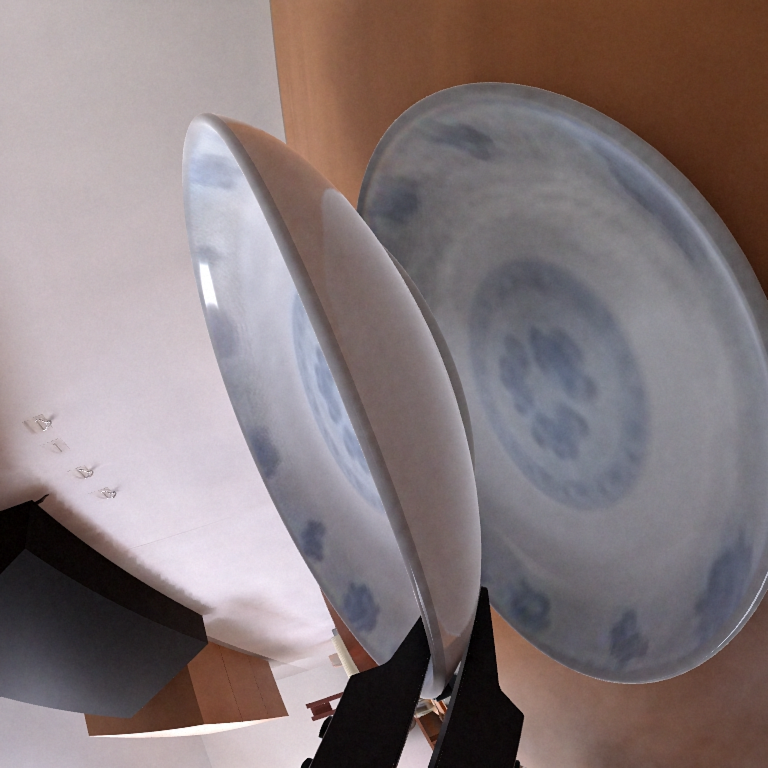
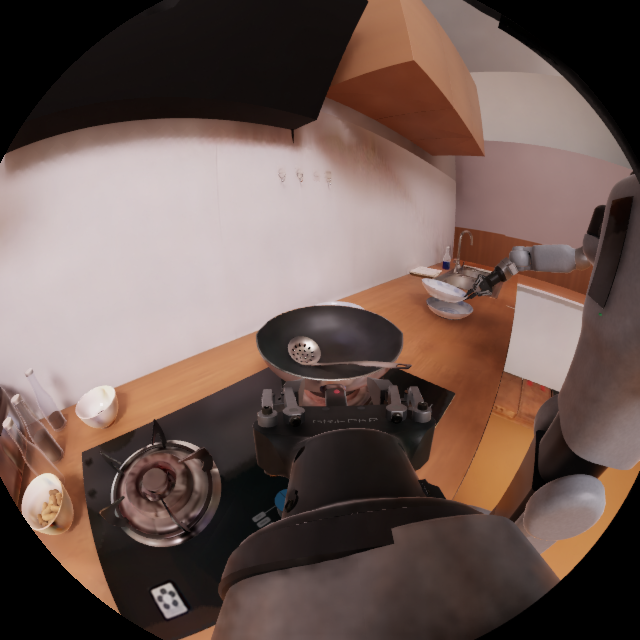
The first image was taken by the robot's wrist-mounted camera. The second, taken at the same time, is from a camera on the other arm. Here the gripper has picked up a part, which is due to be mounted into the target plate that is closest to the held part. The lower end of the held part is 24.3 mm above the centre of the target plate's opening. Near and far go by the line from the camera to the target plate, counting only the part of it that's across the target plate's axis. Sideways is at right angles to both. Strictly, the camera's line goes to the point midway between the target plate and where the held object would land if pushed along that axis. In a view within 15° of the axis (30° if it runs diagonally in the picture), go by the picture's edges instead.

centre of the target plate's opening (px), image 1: (466, 426)
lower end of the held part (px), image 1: (358, 389)
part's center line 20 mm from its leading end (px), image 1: (311, 408)
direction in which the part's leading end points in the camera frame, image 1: [0.84, -0.34, 0.43]
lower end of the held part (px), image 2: (442, 296)
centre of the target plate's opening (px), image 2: (449, 304)
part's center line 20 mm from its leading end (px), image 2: (443, 292)
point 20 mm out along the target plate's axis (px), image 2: (450, 299)
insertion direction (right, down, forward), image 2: [0.02, 0.91, 0.41]
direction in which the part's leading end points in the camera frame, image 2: [-0.15, 0.89, 0.44]
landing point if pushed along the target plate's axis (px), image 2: (441, 302)
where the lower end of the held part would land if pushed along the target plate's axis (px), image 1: (414, 369)

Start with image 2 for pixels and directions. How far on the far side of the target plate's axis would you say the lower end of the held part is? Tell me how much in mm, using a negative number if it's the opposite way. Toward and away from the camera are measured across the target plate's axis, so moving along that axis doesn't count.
4.9
